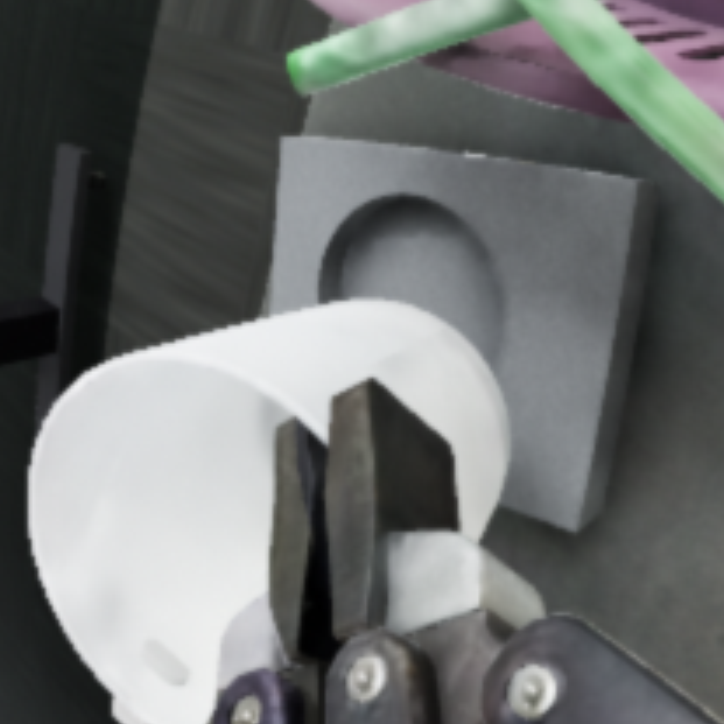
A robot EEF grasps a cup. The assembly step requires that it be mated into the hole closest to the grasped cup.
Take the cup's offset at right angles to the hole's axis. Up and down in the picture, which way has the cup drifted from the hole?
Down

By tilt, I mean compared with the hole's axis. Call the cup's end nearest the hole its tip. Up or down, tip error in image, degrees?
Up 5°

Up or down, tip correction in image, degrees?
Down 5°

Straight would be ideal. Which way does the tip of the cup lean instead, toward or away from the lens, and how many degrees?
Away from the lens, 14°

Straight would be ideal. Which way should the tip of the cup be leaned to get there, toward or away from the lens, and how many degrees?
Toward the lens, 14°

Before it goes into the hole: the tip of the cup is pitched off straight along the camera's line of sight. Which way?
Away from the lens

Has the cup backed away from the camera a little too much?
No

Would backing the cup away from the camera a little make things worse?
No

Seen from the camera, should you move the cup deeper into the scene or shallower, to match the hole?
Deeper
